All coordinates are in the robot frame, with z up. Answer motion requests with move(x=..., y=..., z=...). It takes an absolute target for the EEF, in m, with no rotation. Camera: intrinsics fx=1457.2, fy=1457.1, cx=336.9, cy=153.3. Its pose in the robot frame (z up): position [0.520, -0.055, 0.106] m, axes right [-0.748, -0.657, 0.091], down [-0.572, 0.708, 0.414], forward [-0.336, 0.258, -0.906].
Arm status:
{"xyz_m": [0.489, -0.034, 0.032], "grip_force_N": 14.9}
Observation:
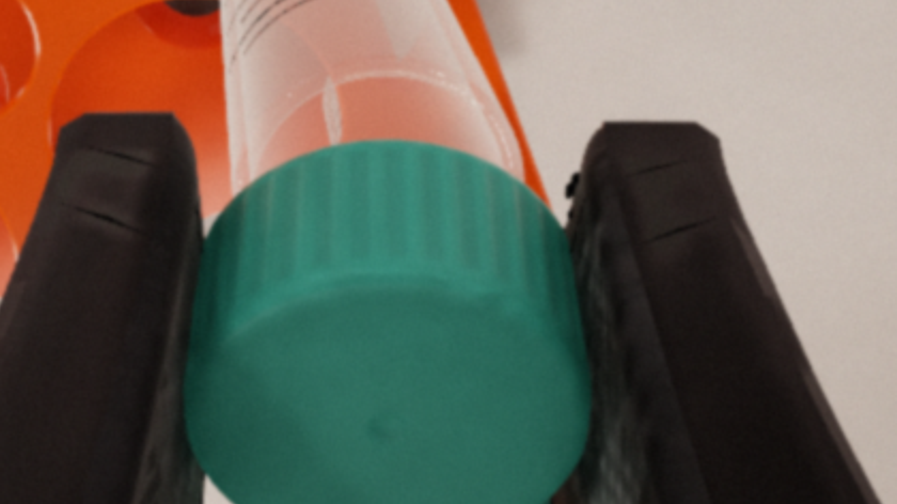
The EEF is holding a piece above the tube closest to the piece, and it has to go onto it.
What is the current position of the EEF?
[0.489, -0.034, 0.032]
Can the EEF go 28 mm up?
move(x=0.489, y=-0.034, z=0.060)
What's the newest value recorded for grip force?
14.9 N
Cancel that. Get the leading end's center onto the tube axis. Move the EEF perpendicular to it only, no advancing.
move(x=0.492, y=-0.038, z=0.032)
